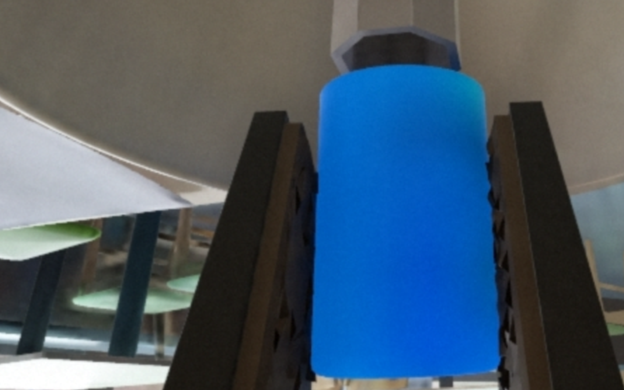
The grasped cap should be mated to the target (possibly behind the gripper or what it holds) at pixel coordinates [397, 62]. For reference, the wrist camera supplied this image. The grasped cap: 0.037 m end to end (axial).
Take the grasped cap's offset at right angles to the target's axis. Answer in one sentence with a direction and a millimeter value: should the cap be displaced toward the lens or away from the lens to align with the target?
It should be displaced 4.9 mm toward the lens.
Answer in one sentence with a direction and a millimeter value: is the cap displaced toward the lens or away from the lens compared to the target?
It is displaced 4.9 mm away from the lens.
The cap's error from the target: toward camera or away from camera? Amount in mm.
Away from camera, 4.9 mm.
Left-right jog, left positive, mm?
0.7 mm
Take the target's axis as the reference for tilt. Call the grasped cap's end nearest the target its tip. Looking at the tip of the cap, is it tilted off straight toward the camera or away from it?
Toward
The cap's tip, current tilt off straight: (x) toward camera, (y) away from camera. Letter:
x
